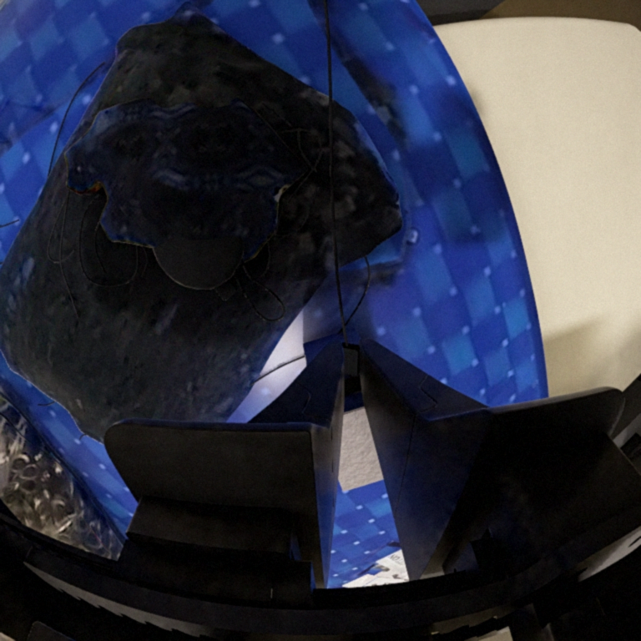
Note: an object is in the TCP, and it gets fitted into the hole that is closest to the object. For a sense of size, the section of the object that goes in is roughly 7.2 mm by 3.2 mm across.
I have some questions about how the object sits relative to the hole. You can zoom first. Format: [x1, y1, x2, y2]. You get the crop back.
[260, 270, 410, 420]
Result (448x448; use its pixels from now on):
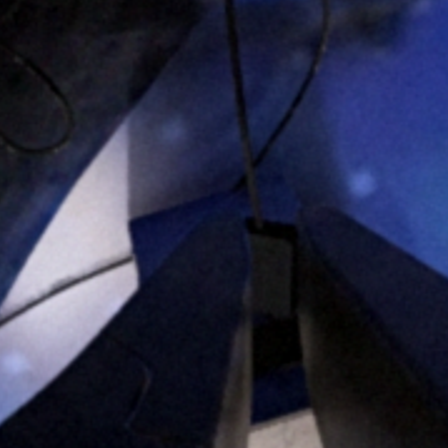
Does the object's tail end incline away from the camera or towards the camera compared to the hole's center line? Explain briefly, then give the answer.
If it were straight, the object would be seen about 58° from end-on
It's seen about 55° from end-on
Its tail end leans 58 - 55 = 3° towards the camera, so its leading end points away from the camera
So: Towards
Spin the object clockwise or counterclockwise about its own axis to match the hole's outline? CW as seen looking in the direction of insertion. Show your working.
Across its leading end, its midline runs from (238,304) to (295,316)
Matched to the hole, that would run from (236,314) to (296,306)
So it's rolled about 33° clockwise
So: Counterclockwise
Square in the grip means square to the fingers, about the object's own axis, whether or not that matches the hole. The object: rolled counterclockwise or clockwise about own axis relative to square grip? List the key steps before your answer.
Across its leading end, its midline runs from (238,304) to (295,316)
Square in the fingers, that would run from (236,311) to (297,309)
So it's rolled about 26° clockwise
So: Clockwise
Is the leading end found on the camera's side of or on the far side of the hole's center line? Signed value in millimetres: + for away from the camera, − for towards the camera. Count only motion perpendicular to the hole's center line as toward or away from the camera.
0.2
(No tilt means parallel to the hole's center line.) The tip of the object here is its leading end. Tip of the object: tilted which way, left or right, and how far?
13° to the left
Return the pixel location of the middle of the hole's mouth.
(274,344)
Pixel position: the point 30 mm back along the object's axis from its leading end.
(267,63)
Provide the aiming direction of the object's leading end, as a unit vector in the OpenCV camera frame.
[0.04, 0.90, 0.43]
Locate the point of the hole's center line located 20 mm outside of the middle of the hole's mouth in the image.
(233,195)
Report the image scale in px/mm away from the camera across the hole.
4.8
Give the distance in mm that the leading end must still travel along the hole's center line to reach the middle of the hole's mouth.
4.7 mm
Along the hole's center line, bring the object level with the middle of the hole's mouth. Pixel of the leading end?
(275,342)
